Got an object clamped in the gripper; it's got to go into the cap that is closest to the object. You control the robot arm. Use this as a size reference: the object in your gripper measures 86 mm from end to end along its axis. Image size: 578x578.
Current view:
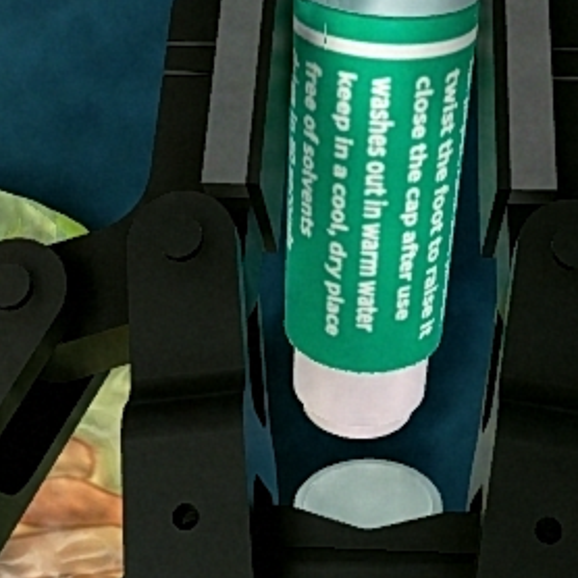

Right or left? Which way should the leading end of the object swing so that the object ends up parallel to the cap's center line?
right
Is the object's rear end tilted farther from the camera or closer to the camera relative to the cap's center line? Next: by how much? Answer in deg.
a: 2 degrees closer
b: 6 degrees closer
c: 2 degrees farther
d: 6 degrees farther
b
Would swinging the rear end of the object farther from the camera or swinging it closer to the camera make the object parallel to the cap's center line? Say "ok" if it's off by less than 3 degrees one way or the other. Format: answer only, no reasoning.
farther
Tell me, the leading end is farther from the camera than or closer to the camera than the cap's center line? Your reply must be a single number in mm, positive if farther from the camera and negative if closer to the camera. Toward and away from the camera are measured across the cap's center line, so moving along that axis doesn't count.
2.4
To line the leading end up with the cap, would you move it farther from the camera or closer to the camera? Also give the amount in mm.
closer, 2.4 mm
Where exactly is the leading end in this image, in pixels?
(357, 403)
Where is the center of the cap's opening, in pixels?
(367, 502)
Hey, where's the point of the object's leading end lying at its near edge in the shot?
(357, 439)
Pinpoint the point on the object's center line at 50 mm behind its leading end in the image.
(376, 139)
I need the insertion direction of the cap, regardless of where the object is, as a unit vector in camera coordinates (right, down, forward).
[0.03, 0.91, 0.41]
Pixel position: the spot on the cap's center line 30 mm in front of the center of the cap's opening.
(365, 356)
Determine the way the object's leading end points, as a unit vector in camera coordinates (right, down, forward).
[-0.05, 0.86, 0.50]
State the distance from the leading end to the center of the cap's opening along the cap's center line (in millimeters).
19.2 mm
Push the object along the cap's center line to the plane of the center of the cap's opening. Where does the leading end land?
(359, 493)
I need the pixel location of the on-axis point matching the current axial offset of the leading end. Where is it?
(366, 411)
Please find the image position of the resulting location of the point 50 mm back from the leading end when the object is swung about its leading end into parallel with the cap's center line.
(351, 127)
